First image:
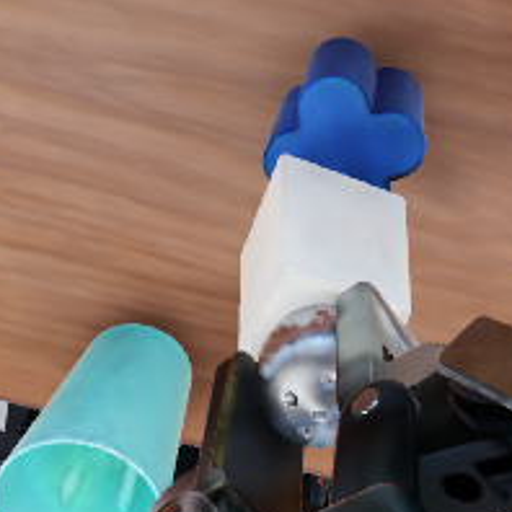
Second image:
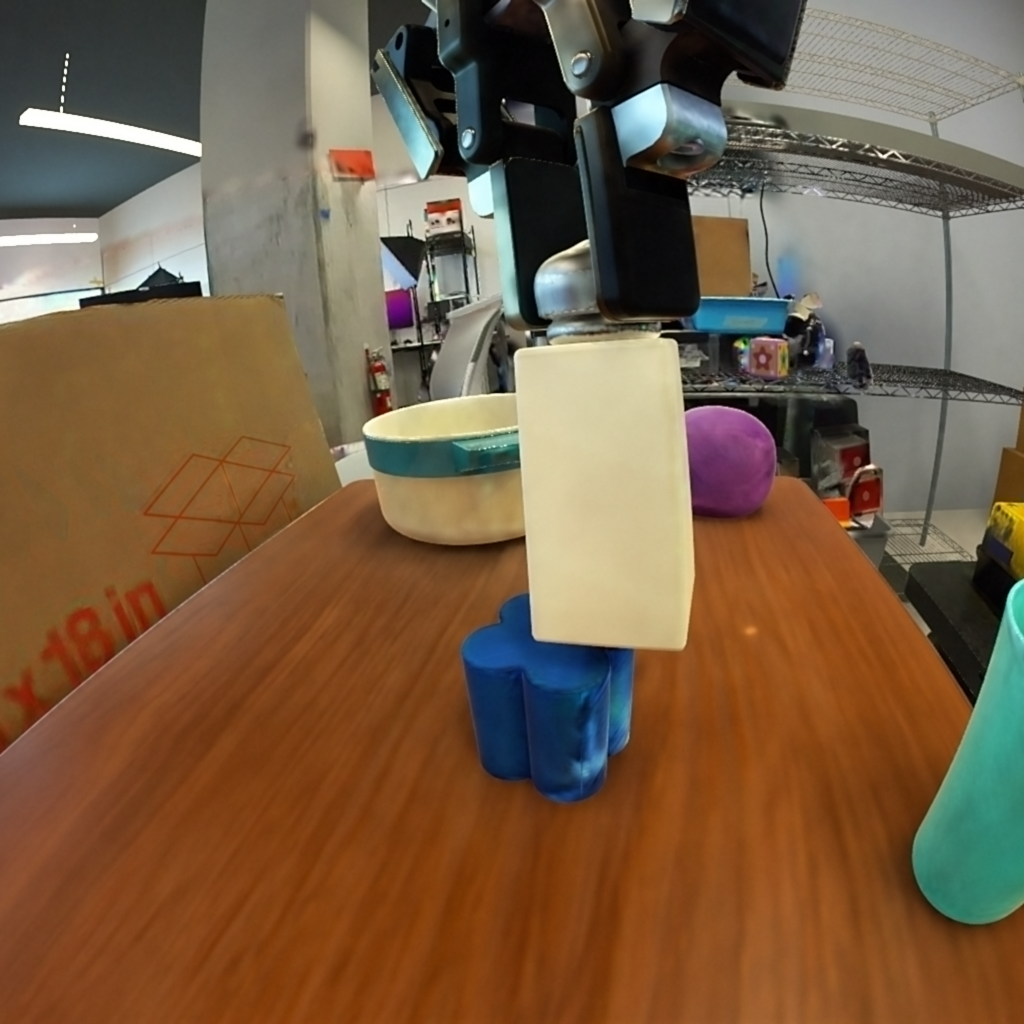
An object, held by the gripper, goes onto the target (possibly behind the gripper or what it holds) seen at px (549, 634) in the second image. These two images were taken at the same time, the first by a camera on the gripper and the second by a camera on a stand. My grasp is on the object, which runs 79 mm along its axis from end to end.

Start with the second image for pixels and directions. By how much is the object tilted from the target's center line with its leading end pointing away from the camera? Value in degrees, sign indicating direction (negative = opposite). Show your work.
Leading end at (621, 608)
50 mm back along its center line: (608, 383)
If it were straight, that would be at (618, 385)
The difference has a component of 2.6 px away from the camera
At about 0.8 px/mm, that's 2.6 / 0.8 = 3.2 mm
Its tail end leans asin(3.2 / 50) = 4° that way, so its leading end points toward the camera
Final answer: -4

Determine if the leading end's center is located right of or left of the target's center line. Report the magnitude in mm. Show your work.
Leading end at (621, 608), target at (549, 634)
Gap along the axis ≈ 8.8 mm
Pushed straight on, it lands at (620, 639)
Its miss has a component of 71.0 px right
Scale that way ≈ 4.18 px/mm
Offset = 71.0 / 4.18 = 17.0 mm
Final answer: right, 17.0 mm

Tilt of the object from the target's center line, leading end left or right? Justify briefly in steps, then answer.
Leading end at (621, 608)
50 mm back along its center line: (608, 383)
If it were straight, that would be at (618, 385)
The difference has a component of 8.8 px left
At about 5.05 px/mm, that's 8.8 / 5.05 = 1.7 mm
Its tail end leans asin(1.7 / 50) = 2° that way, so its leading end points right
Final answer: right

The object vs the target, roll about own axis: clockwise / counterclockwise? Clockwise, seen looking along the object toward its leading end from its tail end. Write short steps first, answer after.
Across its leading end, its midline runs from (555, 604) to (690, 611)
Matched to the target, that would run from (559, 598) to (688, 618)
So it's rolled about 11° counterclockwise
Final answer: counterclockwise

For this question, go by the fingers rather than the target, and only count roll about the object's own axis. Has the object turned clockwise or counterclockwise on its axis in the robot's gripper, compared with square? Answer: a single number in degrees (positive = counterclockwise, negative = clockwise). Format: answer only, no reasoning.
34

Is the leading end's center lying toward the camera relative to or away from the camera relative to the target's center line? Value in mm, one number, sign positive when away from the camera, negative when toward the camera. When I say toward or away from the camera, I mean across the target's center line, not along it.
-3.0

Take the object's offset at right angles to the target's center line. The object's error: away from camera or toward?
Toward the camera.
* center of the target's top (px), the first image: (343, 155)
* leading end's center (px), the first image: (322, 225)
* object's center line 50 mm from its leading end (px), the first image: (321, 327)
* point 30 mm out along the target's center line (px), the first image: (336, 203)
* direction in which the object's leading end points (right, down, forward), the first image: [-0.01, -0.33, 0.94]
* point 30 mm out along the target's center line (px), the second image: (542, 520)
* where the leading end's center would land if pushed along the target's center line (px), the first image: (324, 211)

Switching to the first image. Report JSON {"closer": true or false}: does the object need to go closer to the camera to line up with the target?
{"closer": true}
